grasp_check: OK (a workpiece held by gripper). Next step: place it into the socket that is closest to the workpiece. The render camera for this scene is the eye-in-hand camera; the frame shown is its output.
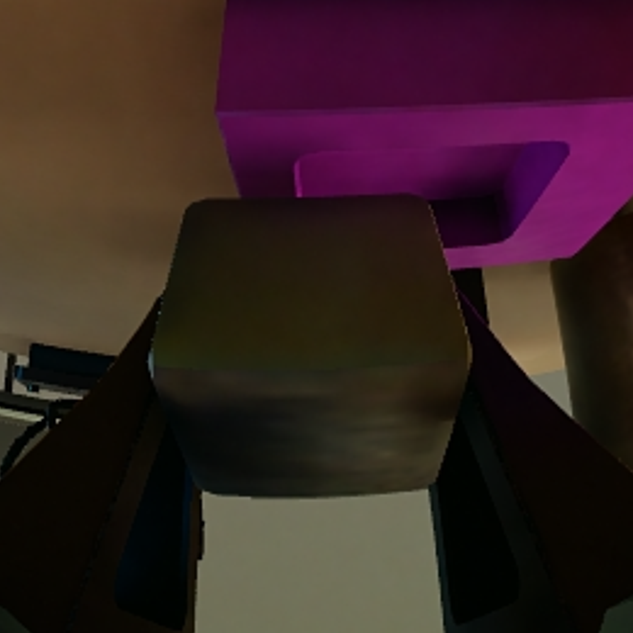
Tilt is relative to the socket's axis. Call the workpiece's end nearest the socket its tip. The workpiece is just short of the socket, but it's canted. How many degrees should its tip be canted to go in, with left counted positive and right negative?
-3°
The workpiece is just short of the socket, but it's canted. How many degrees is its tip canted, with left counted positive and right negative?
+3°
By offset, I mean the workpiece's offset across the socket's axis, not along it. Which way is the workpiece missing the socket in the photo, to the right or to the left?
It's missing it to the left.
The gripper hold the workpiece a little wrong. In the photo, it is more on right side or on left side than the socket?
Left side
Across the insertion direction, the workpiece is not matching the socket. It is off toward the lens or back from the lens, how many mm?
Back from the lens, 2.7 mm.
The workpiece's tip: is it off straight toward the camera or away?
Away, by 27°.
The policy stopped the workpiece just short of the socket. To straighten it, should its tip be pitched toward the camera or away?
Its tip should be pitched toward the camera.
